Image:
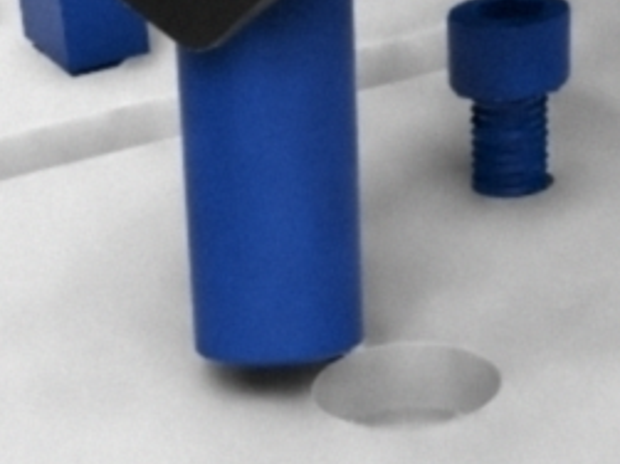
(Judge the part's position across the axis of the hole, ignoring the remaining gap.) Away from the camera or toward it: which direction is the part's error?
Away from the camera.
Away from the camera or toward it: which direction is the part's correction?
Toward the camera.
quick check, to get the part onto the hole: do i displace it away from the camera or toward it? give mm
toward the camera, 3 mm
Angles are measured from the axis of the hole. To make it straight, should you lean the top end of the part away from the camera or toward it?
toward
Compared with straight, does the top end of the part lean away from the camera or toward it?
away
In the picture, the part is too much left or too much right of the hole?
Too much left
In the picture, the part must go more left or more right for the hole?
More right
